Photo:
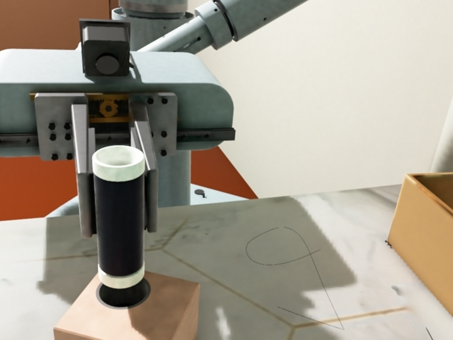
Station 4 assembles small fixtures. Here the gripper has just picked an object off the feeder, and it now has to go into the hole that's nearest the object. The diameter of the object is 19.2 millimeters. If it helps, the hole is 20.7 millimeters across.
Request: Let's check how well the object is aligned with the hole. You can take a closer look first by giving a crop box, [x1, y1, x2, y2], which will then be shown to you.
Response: [20, 130, 230, 340]
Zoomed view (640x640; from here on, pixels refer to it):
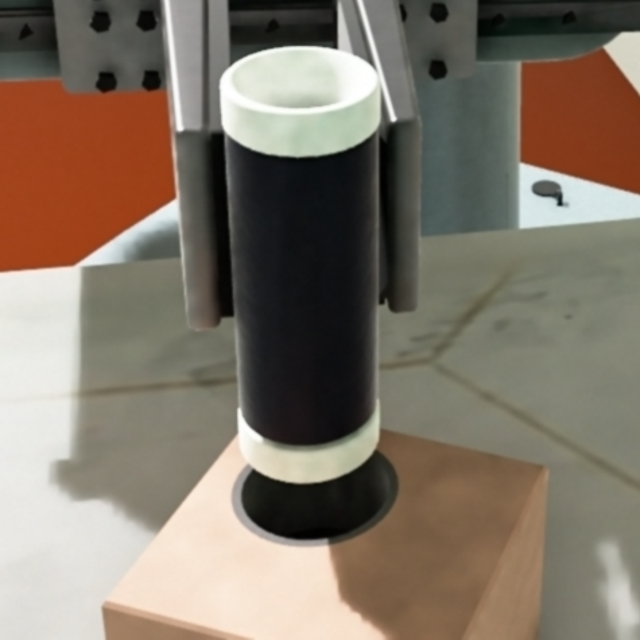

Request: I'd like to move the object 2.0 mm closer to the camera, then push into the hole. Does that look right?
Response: Yes. It's already straight, so go ahead.
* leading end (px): (310, 438)
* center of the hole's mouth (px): (315, 488)
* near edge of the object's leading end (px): (311, 485)
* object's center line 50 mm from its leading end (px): (302, 127)
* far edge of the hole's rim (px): (314, 442)
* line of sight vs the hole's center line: 49°
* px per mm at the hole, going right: 7.2
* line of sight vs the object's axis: 50°
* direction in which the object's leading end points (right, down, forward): [-0.08, 0.88, 0.46]
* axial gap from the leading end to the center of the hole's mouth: 7.5 mm
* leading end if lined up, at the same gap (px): (314, 447)
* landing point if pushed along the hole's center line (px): (311, 479)
